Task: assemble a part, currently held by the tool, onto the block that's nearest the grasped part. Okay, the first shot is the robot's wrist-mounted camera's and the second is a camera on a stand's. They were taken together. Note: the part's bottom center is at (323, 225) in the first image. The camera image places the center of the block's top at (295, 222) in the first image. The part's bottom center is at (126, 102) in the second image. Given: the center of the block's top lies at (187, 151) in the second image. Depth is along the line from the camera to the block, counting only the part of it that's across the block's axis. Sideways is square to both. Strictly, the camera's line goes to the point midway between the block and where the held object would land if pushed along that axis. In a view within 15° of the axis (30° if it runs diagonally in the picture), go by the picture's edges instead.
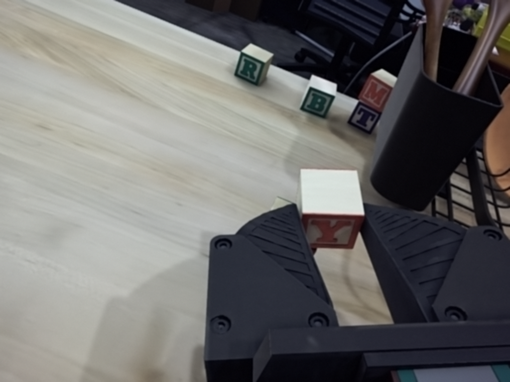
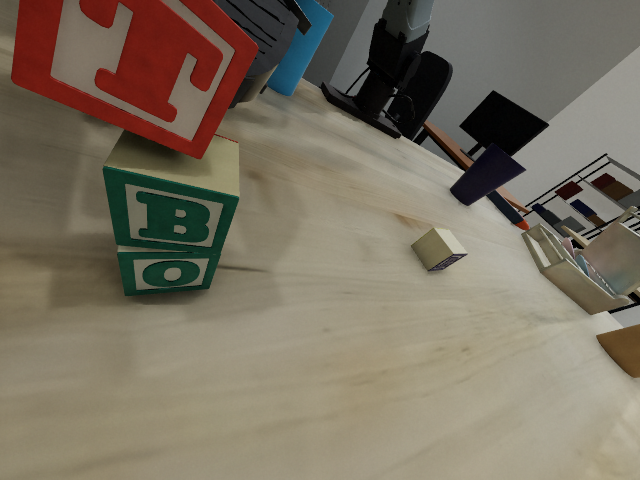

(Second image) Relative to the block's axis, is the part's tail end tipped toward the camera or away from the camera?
Away

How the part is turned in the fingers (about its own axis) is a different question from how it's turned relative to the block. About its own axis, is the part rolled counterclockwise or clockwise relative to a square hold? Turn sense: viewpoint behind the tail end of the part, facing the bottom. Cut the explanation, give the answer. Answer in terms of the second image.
Clockwise

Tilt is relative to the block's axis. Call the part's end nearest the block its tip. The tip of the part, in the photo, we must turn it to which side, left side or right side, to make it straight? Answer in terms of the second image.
right

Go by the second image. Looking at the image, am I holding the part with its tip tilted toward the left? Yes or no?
Yes

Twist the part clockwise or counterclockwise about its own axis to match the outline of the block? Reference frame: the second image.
Clockwise

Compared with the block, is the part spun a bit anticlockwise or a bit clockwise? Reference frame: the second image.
anticlockwise

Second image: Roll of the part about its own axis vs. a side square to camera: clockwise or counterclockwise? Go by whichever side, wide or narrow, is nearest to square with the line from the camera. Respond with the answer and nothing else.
Counterclockwise

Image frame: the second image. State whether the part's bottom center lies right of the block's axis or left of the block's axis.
Left

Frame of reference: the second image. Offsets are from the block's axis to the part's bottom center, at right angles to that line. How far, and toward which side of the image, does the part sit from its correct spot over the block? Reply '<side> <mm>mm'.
left 13.1mm
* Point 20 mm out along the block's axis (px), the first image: (309, 197)
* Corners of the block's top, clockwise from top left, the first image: (276, 195), (323, 214), (317, 251), (265, 230)
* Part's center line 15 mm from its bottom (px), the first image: (326, 208)
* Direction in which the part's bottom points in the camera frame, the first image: [0.00, 0.65, 0.76]
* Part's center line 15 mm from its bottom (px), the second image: (147, 39)
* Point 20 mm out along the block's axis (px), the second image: (196, 77)
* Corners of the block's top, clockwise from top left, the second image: (136, 105), (239, 141), (240, 198), (100, 166)
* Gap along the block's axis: 7.1 mm
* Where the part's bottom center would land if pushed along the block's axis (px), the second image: (128, 129)
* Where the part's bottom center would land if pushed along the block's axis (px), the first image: (318, 233)

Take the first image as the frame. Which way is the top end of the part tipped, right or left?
It's tipped left.

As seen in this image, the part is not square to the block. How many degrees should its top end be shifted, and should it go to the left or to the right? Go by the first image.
12 degrees, to the right
